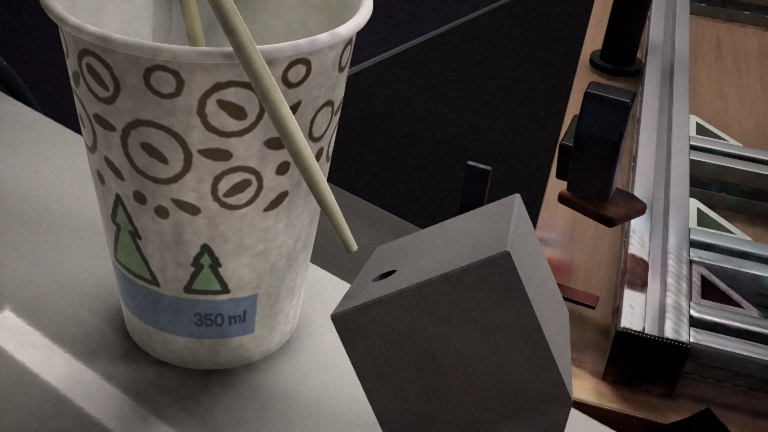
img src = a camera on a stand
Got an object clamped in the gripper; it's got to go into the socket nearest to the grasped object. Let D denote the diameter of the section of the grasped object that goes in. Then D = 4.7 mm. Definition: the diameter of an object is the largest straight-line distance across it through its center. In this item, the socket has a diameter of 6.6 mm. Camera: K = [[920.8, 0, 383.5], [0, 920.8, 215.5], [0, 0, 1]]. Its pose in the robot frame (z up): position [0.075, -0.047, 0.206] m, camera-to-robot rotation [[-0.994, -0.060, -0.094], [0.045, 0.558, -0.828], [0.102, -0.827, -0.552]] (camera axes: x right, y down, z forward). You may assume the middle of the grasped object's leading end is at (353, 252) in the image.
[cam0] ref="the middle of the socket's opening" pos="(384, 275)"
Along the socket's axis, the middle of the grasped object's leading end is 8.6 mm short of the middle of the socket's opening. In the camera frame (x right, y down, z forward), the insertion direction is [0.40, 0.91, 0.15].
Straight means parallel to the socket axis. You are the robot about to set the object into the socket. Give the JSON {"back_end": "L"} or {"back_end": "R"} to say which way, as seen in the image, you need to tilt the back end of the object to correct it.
{"back_end": "R"}
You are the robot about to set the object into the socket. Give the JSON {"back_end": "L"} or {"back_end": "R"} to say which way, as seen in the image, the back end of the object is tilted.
{"back_end": "L"}
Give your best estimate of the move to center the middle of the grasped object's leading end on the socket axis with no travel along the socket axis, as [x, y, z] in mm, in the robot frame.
[-3.8, -2.9, 0.7]
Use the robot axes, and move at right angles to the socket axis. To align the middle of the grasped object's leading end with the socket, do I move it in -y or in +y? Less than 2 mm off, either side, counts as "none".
-y
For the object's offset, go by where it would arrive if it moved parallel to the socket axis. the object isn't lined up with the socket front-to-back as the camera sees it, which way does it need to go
back, away from the camera
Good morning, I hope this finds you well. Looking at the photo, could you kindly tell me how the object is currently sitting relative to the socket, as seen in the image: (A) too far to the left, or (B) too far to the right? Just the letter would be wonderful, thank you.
A
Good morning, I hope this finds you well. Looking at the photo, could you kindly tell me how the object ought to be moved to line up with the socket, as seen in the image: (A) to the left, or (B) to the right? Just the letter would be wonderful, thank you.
B
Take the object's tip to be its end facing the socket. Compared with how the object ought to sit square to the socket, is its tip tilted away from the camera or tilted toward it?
Toward it
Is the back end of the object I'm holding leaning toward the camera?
No.
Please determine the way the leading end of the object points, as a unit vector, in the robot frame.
[-0.52, 0.49, -0.70]
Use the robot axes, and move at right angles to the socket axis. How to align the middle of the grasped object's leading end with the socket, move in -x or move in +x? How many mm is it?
-x, 3.8 mm
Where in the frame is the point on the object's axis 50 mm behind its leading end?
(252, 59)
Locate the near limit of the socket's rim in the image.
(385, 278)
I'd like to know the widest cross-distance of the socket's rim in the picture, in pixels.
28 px
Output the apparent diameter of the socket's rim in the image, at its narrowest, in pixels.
6 px
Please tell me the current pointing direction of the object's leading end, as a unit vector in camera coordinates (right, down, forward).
[0.46, 0.89, 0.03]
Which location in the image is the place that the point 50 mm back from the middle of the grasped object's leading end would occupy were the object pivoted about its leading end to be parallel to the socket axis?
(262, 50)
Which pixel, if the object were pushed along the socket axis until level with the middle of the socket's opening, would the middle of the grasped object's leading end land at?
(368, 285)
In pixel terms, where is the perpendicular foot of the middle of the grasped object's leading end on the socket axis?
(369, 243)
